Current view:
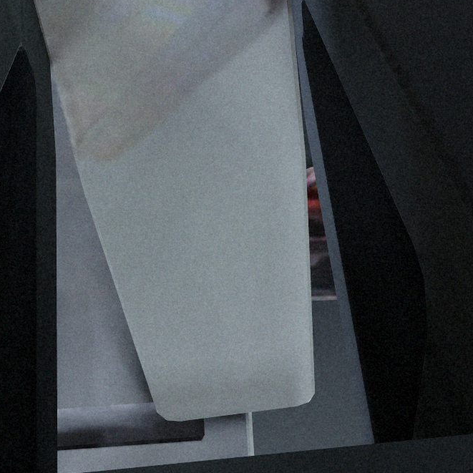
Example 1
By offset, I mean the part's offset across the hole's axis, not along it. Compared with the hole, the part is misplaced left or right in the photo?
Right
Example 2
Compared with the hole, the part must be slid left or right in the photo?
Left
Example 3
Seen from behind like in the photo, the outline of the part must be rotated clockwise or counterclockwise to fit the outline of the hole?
clockwise
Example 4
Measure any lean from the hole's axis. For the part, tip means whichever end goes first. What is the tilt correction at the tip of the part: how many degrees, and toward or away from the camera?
7° away from the camera
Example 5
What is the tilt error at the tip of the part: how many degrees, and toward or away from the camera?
7° toward the camera
